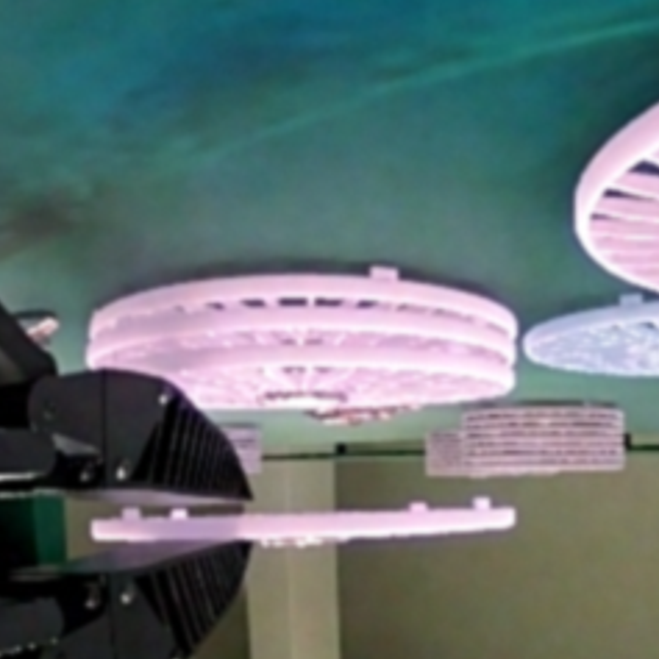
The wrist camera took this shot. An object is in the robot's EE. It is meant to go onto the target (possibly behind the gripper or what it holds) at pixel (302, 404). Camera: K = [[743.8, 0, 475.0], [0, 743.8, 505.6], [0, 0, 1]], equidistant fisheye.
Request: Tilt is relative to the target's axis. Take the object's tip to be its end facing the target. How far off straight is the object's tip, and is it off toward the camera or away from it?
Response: 3°, away from the camera
